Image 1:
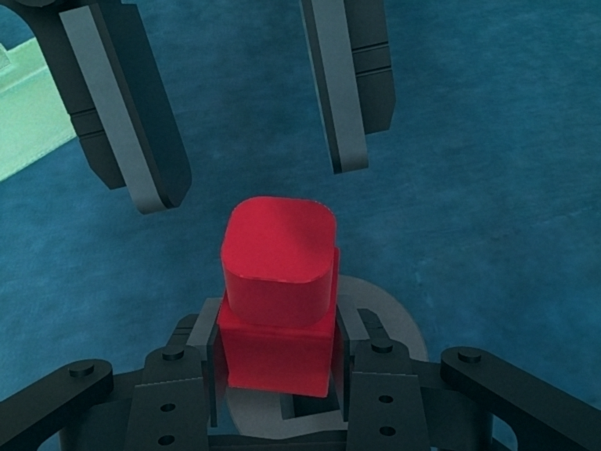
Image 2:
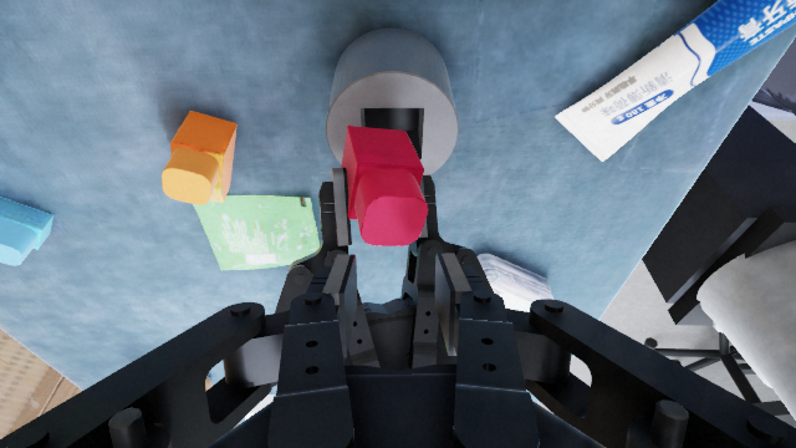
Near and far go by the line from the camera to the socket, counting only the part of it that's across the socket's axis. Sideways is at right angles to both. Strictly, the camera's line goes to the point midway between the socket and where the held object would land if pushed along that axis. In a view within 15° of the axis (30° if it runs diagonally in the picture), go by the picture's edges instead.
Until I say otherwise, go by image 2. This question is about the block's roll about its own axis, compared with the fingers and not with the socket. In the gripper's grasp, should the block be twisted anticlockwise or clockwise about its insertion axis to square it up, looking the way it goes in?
Anticlockwise

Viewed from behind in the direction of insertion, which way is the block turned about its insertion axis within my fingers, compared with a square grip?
Clockwise

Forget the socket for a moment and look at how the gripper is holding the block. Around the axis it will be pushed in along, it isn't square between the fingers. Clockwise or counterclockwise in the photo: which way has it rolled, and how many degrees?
clockwise, 8.7 degrees

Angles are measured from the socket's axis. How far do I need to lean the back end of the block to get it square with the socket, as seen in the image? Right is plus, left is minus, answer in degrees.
-10.8°

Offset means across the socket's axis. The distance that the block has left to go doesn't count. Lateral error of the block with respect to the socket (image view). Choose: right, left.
Left

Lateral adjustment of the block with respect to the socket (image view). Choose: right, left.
Right

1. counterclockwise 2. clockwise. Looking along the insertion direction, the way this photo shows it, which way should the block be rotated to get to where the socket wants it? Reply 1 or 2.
1

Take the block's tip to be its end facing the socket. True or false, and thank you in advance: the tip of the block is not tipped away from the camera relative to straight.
False

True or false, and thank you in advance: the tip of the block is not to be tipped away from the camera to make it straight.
True

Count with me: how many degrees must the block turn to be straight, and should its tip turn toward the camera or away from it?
5.8 degrees, toward the camera.
